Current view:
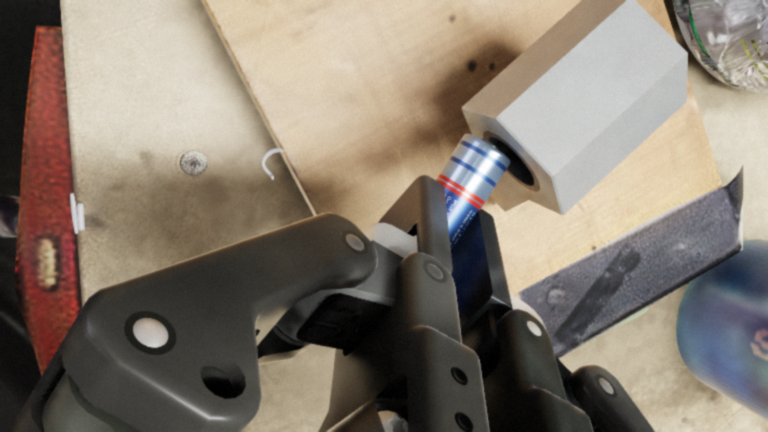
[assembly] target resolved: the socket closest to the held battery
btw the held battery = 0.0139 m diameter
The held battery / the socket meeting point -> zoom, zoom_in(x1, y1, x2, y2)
zoom_in(340, 30, 550, 240)
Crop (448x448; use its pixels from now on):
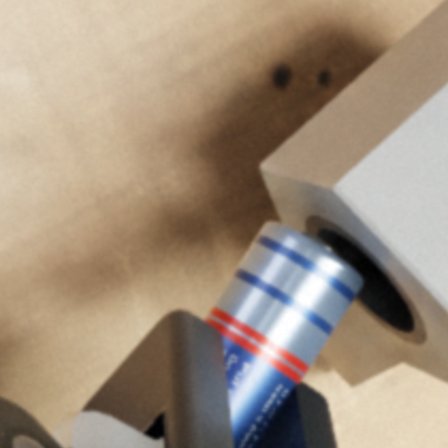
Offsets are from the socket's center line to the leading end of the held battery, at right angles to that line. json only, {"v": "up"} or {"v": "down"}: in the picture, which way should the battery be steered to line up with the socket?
{"v": "down"}
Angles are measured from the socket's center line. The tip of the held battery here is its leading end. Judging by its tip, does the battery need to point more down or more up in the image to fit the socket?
down
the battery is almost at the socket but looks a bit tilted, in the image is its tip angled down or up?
its tip is angled up.
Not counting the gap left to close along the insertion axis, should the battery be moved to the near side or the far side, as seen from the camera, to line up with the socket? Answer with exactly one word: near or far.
far
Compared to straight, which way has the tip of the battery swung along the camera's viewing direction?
Toward the camera
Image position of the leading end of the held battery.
[321, 241]
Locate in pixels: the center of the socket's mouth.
[364, 280]
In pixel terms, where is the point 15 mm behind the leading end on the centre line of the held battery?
[254, 347]
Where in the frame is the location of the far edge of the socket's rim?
[351, 291]
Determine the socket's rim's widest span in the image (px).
138 px
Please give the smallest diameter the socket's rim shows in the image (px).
37 px
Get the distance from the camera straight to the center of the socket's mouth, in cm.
18.1 cm
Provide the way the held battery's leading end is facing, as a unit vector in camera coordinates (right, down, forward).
[0.53, -0.84, -0.05]
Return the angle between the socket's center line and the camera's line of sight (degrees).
74.9°
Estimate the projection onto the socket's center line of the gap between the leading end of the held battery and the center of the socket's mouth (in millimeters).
1.5 mm
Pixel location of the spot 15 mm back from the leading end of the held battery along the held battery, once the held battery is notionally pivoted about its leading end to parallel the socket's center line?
[229, 324]
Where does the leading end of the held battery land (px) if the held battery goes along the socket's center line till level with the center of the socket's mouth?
[330, 233]
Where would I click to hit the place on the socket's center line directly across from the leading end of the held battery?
[356, 288]
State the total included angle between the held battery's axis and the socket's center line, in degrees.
17.2°
